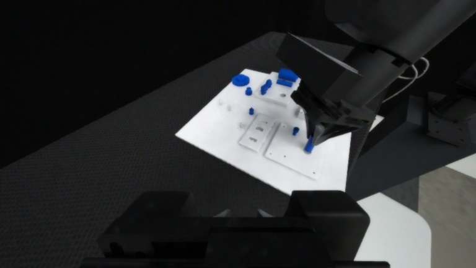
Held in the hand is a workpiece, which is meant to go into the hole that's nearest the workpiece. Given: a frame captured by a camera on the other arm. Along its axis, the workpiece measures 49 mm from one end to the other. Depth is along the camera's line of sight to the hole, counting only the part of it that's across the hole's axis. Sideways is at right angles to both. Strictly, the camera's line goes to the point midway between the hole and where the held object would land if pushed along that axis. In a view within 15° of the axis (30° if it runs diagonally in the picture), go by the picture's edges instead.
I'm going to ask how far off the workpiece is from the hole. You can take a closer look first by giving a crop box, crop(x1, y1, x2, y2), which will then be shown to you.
crop(250, 100, 350, 200)
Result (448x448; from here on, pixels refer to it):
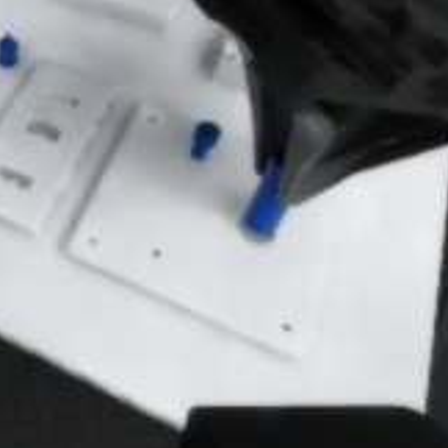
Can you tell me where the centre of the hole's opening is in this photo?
(256, 227)
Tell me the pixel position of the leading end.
(260, 221)
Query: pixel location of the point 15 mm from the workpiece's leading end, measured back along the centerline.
(269, 204)
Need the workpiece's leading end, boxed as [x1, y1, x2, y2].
[242, 207, 278, 235]
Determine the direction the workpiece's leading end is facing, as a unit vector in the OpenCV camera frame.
[0.12, 0.61, 0.78]
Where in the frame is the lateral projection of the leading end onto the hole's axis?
(260, 222)
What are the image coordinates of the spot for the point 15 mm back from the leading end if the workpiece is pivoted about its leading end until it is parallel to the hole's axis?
(271, 203)
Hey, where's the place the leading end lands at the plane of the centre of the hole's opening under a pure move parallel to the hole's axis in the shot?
(256, 226)
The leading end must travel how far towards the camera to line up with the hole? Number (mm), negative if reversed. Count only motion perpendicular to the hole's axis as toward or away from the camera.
+1
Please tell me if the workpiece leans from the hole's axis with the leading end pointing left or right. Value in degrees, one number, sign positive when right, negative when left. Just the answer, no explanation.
+3
